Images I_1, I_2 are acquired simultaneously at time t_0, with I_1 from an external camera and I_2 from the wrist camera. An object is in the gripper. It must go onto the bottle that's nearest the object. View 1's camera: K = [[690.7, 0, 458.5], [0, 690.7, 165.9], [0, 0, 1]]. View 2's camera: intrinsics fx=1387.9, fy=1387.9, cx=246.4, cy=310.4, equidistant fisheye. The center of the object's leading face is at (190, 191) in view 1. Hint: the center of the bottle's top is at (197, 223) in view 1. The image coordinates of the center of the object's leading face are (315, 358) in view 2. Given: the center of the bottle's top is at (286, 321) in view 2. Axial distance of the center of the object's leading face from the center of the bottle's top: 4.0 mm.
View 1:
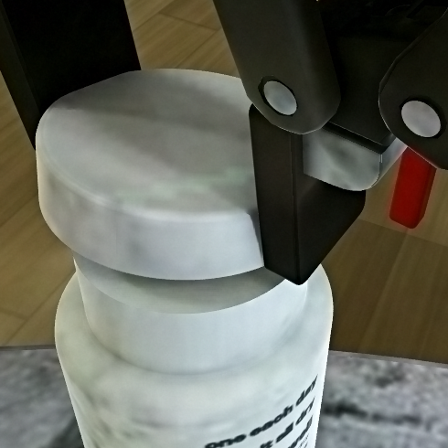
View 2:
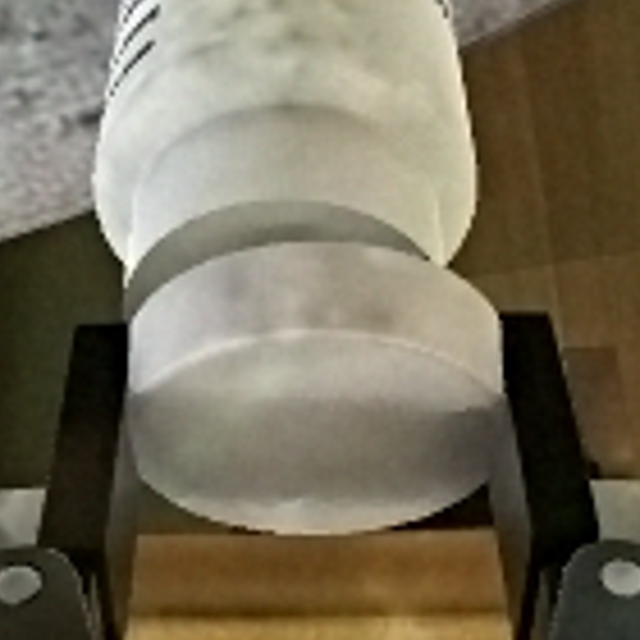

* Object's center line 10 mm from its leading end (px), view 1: (193, 145)
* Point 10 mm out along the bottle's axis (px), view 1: (195, 182)
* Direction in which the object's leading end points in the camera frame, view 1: [-0.26, 0.82, 0.52]
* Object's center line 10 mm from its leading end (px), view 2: (316, 428)
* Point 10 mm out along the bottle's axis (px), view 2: (285, 382)
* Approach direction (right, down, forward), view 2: [0.02, -0.72, 0.69]
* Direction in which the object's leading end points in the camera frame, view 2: [0.02, -0.81, 0.59]
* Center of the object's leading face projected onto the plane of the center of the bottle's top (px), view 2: (315, 334)
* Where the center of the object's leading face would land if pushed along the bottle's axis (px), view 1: (191, 207)
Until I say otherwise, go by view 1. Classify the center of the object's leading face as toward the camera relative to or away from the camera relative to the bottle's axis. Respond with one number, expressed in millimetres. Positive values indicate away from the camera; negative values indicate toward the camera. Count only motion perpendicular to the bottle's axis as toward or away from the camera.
4.3
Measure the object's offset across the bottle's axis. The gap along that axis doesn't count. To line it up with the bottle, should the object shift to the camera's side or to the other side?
the camera's side
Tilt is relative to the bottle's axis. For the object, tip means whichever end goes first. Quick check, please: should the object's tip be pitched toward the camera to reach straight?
No
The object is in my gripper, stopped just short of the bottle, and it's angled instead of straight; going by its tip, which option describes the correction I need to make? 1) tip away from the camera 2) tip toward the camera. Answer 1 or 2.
1
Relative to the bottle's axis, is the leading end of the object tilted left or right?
Left
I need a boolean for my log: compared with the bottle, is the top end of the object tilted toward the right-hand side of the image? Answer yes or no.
yes
